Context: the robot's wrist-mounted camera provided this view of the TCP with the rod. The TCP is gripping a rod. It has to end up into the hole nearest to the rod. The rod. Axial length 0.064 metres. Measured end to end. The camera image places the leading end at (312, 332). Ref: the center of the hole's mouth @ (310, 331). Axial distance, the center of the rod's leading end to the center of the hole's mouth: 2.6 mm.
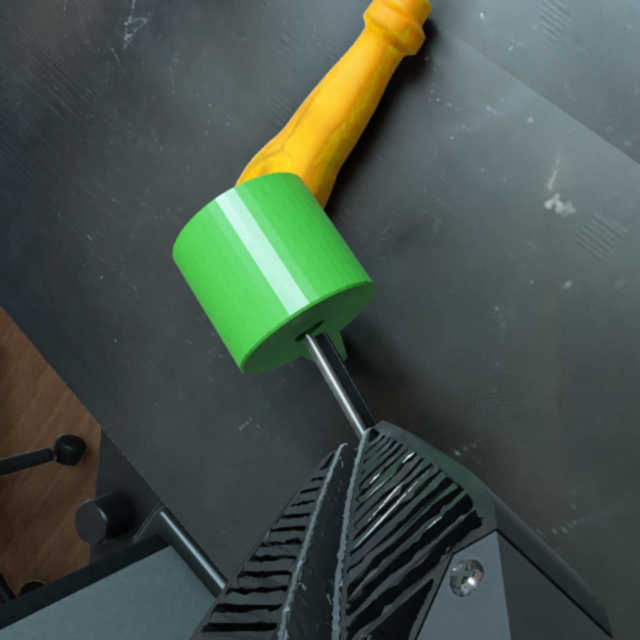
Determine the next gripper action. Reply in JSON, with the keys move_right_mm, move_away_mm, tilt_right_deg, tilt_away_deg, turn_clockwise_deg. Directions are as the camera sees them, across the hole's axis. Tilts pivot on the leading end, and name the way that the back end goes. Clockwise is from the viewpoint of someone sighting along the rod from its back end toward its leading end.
{"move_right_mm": -0.3, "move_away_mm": 9.2, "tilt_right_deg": 3, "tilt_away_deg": 0, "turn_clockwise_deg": 0}
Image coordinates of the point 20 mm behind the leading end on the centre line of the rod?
(359, 414)
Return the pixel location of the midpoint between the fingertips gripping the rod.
(375, 443)
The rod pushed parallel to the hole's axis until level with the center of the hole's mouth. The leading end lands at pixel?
(305, 322)
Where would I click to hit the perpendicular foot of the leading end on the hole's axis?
(316, 340)
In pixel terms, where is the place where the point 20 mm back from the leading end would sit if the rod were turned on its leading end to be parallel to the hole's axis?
(363, 411)
